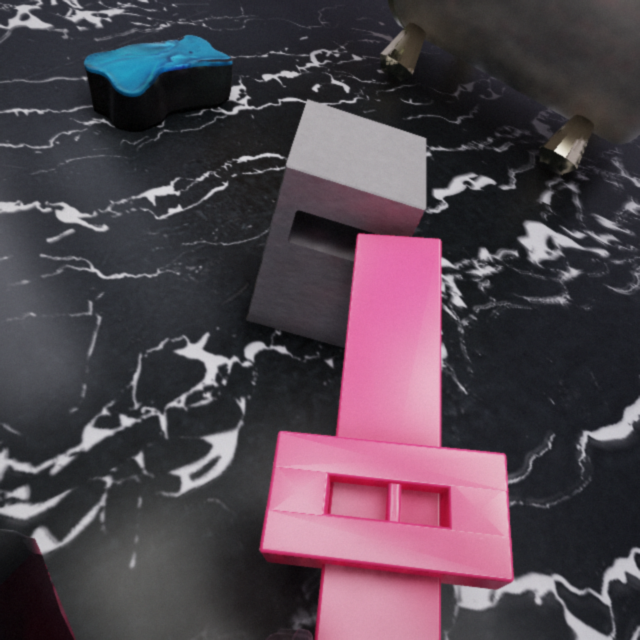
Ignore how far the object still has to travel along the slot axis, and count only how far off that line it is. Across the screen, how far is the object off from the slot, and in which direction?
18.9 mm to the right
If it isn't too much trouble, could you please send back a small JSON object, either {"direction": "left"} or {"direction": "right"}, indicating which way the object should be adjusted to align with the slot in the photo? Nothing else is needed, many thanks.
{"direction": "left"}
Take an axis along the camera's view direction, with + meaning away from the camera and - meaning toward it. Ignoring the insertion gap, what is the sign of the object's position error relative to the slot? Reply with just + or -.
-
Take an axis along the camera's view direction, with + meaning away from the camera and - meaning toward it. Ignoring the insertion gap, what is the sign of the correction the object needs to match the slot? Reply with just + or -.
+
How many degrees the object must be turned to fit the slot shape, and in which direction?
16° clockwise
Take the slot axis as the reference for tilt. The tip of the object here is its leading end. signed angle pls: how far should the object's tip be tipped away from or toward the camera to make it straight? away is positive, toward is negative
+12°
